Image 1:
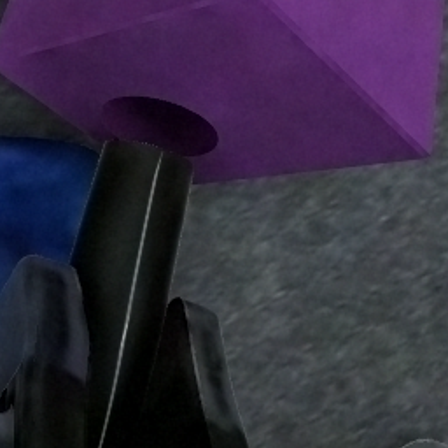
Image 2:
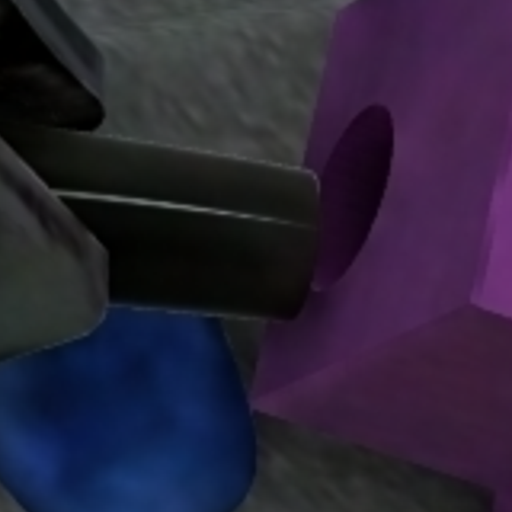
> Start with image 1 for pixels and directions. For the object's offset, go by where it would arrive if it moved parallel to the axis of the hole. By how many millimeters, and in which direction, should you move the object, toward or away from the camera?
6.5 mm toward the camera
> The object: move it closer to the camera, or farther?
Closer
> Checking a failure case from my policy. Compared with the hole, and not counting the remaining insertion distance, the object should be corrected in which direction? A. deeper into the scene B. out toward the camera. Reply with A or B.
B
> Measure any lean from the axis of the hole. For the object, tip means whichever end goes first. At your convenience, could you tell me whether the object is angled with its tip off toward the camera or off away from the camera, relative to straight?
Toward
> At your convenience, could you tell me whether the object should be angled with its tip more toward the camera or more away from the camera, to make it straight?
Away
